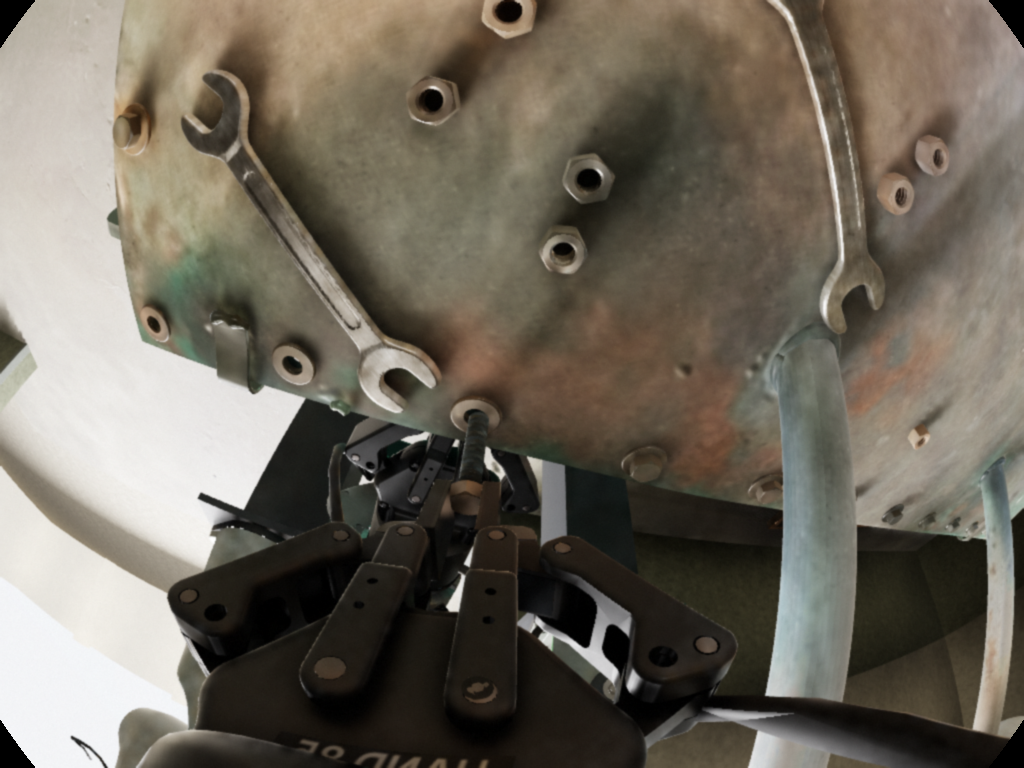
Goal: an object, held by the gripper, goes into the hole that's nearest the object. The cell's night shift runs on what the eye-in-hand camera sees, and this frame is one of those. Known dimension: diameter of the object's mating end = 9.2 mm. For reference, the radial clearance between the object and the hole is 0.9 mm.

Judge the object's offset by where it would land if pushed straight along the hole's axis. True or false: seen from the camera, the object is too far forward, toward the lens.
True
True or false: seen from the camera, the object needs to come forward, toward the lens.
False
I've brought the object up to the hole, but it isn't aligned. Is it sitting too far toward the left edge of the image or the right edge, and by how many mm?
The right edge, 1.6 mm
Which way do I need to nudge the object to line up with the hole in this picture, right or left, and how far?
Left, 1.6 mm
